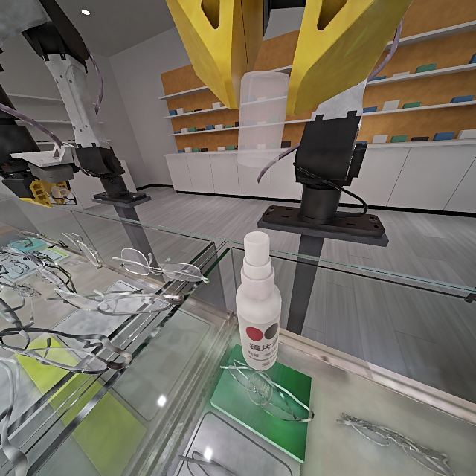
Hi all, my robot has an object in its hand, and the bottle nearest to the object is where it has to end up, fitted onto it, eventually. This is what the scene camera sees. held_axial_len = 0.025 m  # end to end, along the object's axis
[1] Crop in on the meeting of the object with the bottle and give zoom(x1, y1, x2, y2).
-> zoom(80, 50, 360, 330)
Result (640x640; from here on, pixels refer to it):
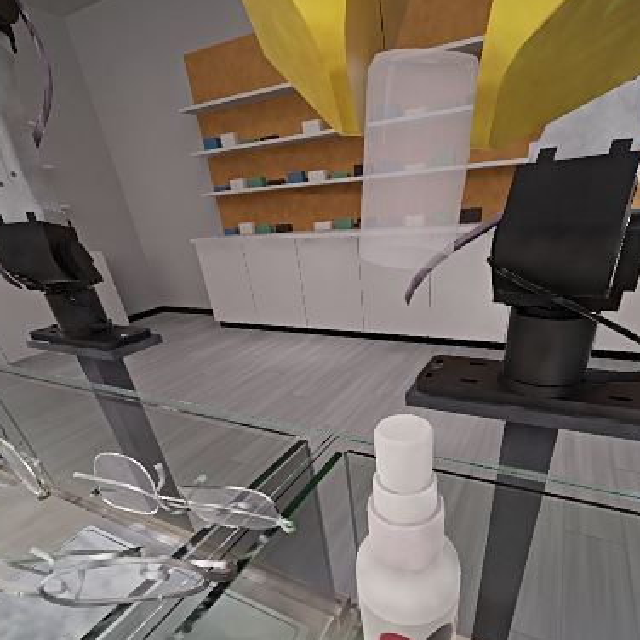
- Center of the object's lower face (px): (405, 256)
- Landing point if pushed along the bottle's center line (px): (406, 418)
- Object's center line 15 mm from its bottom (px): (416, 150)
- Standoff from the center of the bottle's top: 33.4 mm
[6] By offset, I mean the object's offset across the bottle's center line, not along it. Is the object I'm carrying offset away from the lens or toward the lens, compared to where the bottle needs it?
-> It's offset away from the lens.
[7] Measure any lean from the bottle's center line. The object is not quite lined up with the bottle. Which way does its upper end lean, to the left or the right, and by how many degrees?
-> To the right, 6.8°
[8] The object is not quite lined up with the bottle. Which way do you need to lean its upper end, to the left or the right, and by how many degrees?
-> To the left, 6.8°
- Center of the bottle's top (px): (403, 427)
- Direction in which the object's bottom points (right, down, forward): [-0.04, 0.79, 0.61]
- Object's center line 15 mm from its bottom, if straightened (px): (404, 151)
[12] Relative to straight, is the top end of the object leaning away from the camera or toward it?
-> It leans 5.9 degrees toward the camera.
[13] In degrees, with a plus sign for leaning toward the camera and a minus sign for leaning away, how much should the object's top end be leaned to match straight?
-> -5.9°
